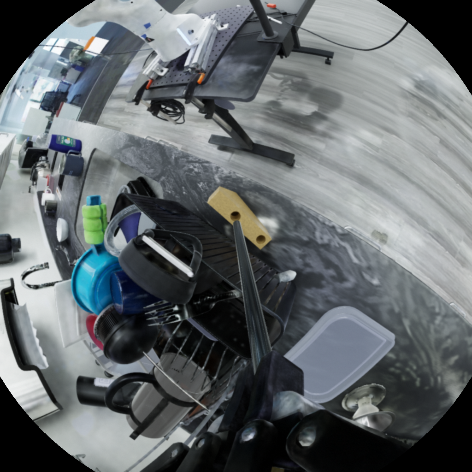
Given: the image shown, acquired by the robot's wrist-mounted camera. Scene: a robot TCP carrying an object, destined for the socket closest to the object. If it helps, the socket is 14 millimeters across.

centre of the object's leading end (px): [236, 224]
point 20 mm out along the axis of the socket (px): [236, 221]
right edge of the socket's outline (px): [240, 215]
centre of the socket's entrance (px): [235, 216]
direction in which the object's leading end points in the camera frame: [-0.06, -0.40, 0.91]
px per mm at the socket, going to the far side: 0.7
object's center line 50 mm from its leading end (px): [240, 240]
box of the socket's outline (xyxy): [230, 211, 240, 221]

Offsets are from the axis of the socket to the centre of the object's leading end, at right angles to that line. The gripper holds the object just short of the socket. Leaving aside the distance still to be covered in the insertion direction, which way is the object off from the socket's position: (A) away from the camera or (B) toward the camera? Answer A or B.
A

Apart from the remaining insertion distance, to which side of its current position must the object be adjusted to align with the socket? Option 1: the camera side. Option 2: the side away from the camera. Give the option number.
1
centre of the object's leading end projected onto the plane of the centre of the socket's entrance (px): [236, 221]

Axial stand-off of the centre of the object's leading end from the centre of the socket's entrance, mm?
Can't tell exactly from this far: probably 0 to 22 mm. A closer look would settle it.
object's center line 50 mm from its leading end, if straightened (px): [240, 240]
